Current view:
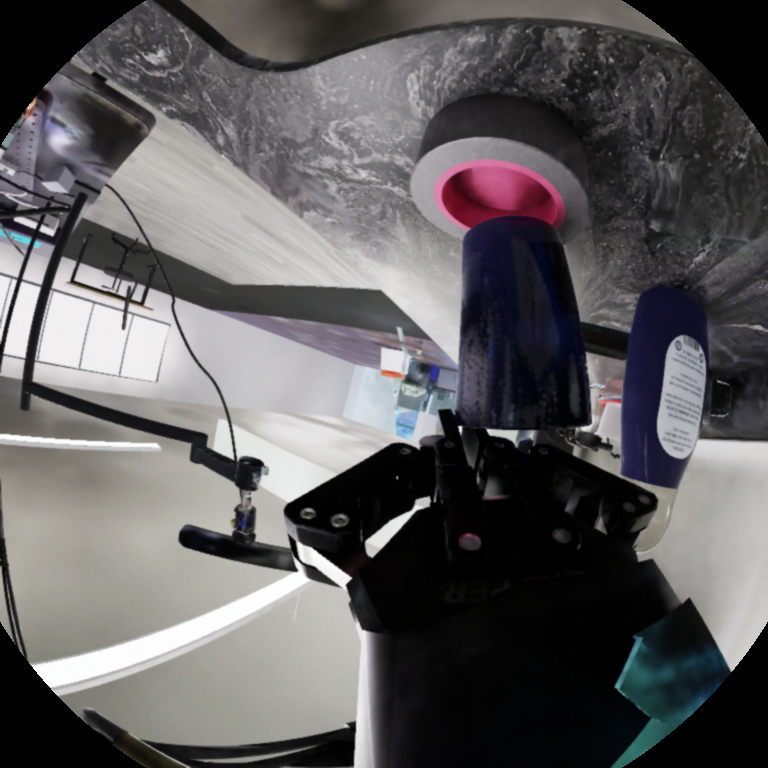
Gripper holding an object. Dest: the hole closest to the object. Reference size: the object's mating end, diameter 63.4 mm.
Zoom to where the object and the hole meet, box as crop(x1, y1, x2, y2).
crop(308, 40, 768, 500)
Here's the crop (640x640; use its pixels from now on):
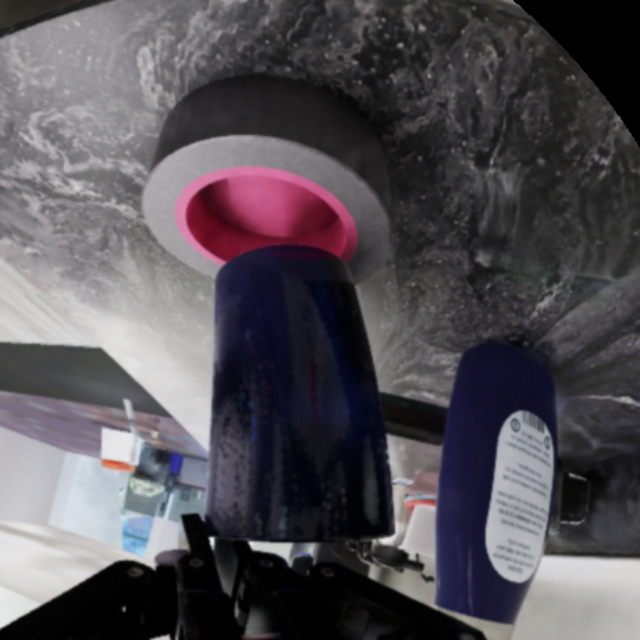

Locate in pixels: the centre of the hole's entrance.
(265, 231)

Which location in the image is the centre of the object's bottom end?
(282, 278)

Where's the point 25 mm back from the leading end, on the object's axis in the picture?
(289, 331)

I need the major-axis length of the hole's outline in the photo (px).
163 px

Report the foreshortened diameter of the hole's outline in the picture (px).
96 px

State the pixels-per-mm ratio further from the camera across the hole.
1.4

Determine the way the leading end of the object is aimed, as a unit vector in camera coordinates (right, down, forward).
[0.01, -1.00, 0.05]

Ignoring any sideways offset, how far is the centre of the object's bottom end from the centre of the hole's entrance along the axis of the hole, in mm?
9.9 mm

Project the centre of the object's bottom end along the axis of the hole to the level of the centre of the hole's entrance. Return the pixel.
(284, 260)

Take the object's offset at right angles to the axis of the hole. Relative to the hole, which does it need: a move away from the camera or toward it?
toward

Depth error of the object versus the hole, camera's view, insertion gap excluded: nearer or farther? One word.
farther

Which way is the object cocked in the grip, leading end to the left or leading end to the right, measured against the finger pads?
Left

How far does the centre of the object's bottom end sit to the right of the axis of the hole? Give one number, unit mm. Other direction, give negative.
9.7

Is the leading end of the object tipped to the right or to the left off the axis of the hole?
Left

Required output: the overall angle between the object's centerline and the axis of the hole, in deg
14.0°
